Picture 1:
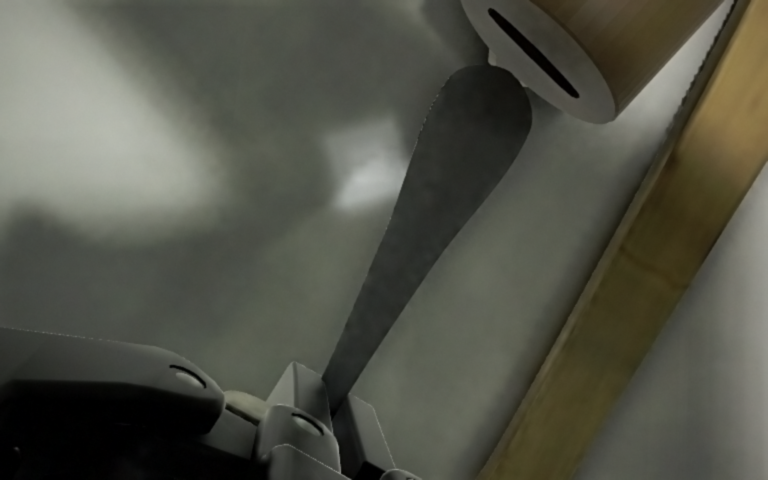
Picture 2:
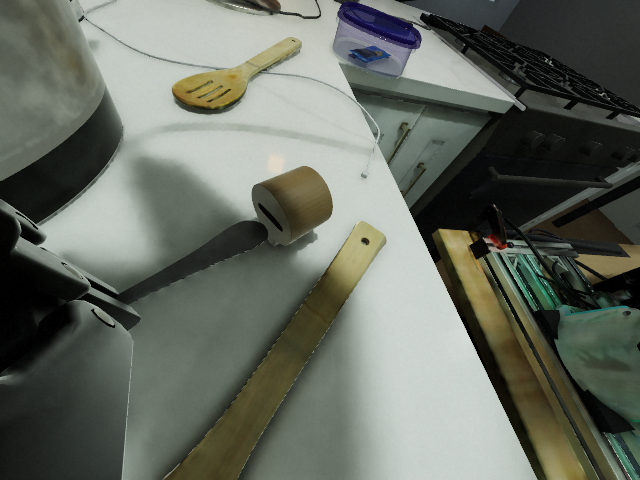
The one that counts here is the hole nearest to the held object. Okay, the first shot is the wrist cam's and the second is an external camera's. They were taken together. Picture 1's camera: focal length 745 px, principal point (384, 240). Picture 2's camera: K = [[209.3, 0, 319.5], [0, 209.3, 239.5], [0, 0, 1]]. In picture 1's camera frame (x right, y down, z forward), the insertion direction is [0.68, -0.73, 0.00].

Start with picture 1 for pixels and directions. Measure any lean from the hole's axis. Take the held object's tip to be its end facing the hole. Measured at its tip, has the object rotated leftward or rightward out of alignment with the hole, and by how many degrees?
Leftward, 12°
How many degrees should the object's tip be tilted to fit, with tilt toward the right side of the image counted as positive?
12°
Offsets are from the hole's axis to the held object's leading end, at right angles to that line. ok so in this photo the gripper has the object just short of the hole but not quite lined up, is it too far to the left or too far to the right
too far to the left
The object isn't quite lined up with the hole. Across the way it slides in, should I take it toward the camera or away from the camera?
toward
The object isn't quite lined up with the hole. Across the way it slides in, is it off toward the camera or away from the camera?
away
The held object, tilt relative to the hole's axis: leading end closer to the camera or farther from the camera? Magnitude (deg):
14° farther
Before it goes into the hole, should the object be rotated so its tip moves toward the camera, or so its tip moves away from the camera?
It should be rotated so its tip moves toward the camera.
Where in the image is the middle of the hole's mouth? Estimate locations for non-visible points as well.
(534, 53)
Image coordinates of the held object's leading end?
(507, 72)
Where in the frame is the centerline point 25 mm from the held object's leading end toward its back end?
(456, 163)
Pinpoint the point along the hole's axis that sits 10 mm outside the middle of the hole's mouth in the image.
(502, 87)
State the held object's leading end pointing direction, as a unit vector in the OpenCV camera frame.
[0.48, -0.85, 0.24]
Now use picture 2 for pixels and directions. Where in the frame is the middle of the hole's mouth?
(270, 216)
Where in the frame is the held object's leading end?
(263, 225)
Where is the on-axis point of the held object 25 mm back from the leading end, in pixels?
(233, 241)
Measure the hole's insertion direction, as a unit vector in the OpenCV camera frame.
[0.72, -0.48, 0.51]
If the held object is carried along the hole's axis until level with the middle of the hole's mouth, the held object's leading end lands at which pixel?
(269, 222)
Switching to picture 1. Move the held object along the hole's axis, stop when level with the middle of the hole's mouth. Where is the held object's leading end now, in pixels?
(522, 55)
